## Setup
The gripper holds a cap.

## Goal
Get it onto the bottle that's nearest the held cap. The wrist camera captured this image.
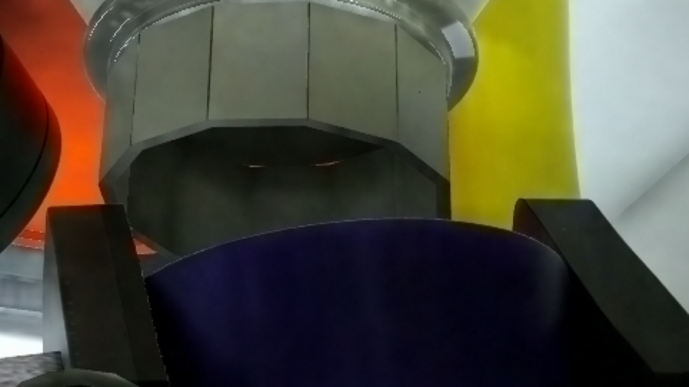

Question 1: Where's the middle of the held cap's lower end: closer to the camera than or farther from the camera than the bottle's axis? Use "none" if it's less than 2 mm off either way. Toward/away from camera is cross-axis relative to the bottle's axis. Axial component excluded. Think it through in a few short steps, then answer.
Leading end at (337, 299), bottle at (273, 205)
Gap along the axis ≈ 12.9 mm
Pushed straight on, it lands at (337, 174)
Its miss has a component of 33.4 px closer to the camera
Scale that way ≈ 4.74 px/mm
Offset = 33.4 / 4.74 = 7.0 mm
So: closer
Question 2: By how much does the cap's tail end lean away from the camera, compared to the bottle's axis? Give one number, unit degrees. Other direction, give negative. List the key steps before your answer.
If it were straight, the cap would be seen about 66° from end-on
It's seen about 70° from end-on
Its tail end leans 70 - 66 = 4° farther from the camera, so its leading end points closer to the camera
So: 4
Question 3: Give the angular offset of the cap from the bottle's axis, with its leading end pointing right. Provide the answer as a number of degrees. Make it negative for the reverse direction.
-7
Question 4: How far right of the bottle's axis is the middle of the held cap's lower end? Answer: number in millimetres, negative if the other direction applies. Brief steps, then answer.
Leading end at (337, 299), bottle at (273, 205)
Gap along the axis ≈ 12.9 mm
Pushed straight on, it lands at (337, 174)
Its miss has a component of 63.8 px right
Scale that way ≈ 10.36 px/mm
Offset = 63.8 / 10.36 = 6.2 mm
So: 6.2
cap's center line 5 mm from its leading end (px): (344, 352)
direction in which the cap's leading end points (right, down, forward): [-0.02, -0.86, 0.51]
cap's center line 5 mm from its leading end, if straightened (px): (337, 350)
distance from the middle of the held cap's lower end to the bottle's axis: 9.4 mm
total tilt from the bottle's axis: 8°
